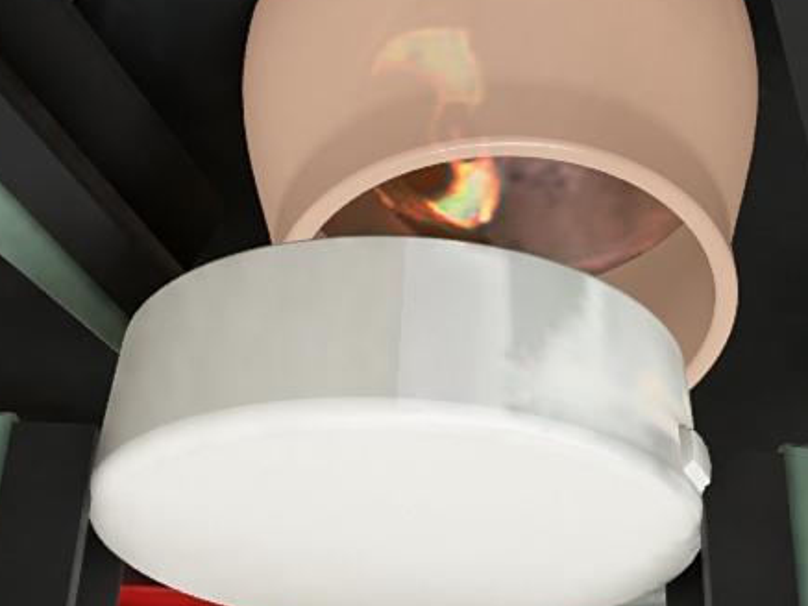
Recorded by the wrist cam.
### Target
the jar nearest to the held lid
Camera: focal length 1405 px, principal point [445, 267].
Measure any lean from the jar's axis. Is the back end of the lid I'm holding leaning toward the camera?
No.
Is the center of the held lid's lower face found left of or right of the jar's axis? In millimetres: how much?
10 mm left
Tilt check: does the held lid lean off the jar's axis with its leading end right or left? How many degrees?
1° right
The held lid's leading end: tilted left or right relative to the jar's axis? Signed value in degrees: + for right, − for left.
1
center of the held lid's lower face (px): [404, 379]
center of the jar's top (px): [502, 317]
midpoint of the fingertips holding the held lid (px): [401, 433]
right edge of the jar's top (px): [738, 320]
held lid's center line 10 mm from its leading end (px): [399, 471]
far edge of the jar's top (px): [495, 457]
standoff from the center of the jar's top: 9 mm
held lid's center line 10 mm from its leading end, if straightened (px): [401, 459]
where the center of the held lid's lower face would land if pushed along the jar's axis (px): [407, 312]
